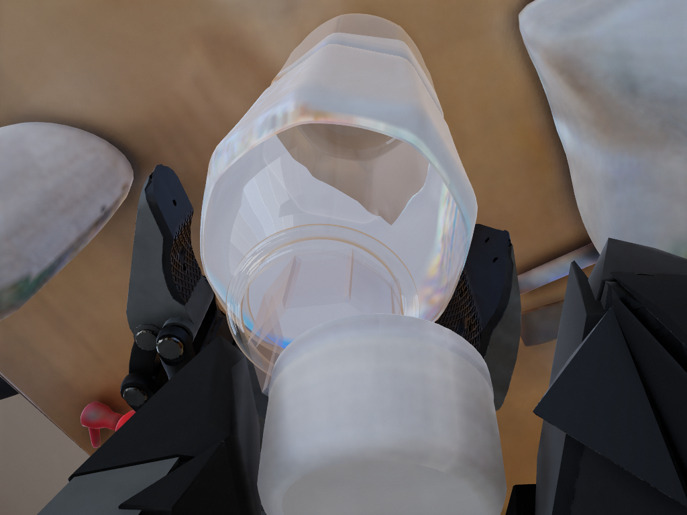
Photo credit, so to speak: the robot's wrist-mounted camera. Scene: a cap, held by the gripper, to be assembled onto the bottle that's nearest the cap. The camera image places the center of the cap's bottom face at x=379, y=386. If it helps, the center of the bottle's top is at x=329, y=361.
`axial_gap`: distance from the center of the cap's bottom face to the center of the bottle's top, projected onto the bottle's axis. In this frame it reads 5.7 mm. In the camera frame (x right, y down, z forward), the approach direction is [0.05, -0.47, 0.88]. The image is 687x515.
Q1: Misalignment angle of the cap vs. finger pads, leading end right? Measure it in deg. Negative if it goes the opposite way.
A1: 0
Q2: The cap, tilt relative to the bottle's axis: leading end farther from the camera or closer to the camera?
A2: closer
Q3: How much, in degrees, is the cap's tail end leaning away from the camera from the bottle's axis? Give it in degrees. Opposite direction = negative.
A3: +12
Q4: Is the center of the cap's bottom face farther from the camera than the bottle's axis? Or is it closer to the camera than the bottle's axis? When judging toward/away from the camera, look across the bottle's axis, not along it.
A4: closer
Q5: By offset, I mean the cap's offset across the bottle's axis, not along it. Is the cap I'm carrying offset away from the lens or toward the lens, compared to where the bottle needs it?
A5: It's offset toward the lens.
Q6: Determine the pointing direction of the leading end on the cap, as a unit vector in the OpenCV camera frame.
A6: [0.04, -0.65, 0.76]
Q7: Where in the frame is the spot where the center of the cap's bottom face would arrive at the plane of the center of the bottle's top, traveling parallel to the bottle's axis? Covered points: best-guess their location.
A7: x=379, y=360
